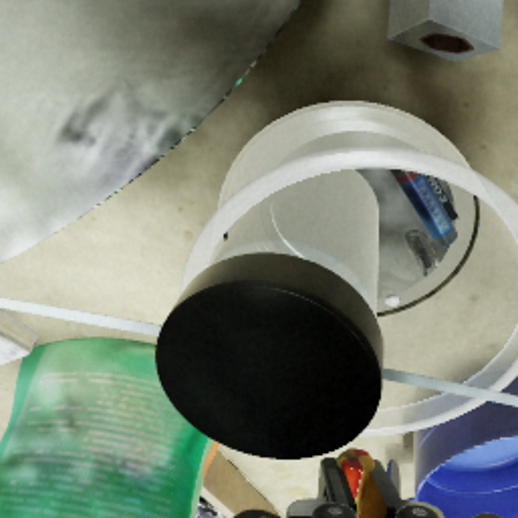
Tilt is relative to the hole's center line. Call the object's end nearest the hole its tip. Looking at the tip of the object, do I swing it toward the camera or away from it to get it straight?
Away
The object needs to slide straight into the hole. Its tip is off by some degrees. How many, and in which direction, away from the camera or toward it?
8 degrees, toward the camera.
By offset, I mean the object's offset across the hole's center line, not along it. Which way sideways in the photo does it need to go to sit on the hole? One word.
right
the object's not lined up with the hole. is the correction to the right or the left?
to the right
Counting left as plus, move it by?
-7.2 mm
